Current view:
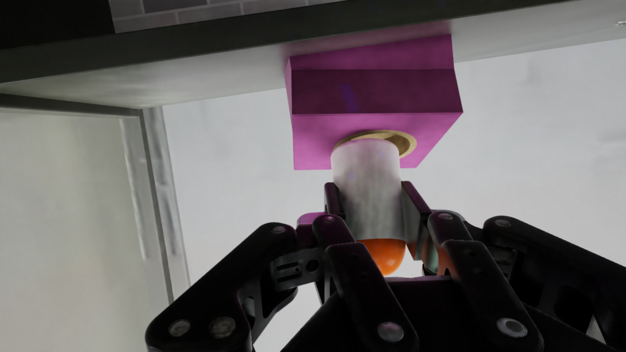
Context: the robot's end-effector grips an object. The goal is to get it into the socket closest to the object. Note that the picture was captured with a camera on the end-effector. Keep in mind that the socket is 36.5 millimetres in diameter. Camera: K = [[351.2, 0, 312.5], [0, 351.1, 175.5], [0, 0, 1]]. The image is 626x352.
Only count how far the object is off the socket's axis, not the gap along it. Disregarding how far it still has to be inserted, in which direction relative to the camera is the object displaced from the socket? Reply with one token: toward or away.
toward
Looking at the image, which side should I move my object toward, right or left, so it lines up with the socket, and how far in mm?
Right, 5.2 mm
